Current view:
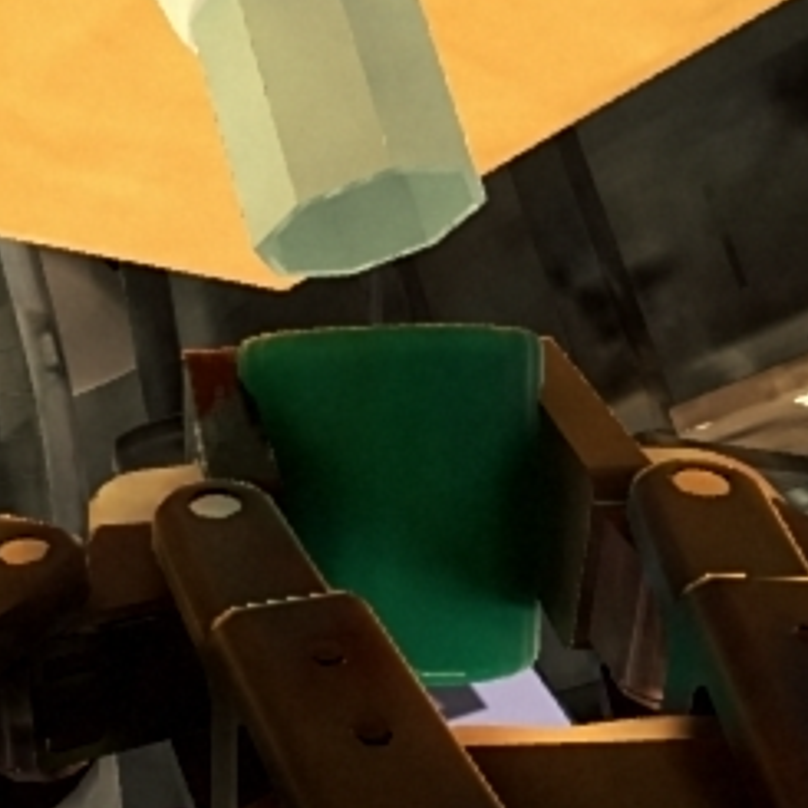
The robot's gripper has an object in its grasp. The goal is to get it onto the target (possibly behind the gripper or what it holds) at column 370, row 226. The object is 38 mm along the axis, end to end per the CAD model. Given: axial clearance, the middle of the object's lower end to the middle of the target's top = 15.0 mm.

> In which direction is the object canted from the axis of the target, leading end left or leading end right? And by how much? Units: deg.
Right, 16 degrees

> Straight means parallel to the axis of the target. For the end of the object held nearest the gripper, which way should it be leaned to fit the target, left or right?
right
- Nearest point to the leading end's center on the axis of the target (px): [405, 338]

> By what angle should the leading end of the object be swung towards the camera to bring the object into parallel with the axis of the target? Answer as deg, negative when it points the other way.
-14

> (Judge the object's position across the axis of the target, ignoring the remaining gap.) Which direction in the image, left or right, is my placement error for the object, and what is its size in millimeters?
Left, 1.9 mm

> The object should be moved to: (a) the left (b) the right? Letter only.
b
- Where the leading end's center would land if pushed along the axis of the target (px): [351, 220]

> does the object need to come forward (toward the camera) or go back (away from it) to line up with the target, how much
back, 3.4 mm

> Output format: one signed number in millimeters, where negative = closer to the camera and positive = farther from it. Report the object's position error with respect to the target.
-3.4
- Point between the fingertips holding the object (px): [359, 415]
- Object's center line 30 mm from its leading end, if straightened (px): [462, 583]
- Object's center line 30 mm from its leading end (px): [388, 592]
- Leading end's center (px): [386, 335]
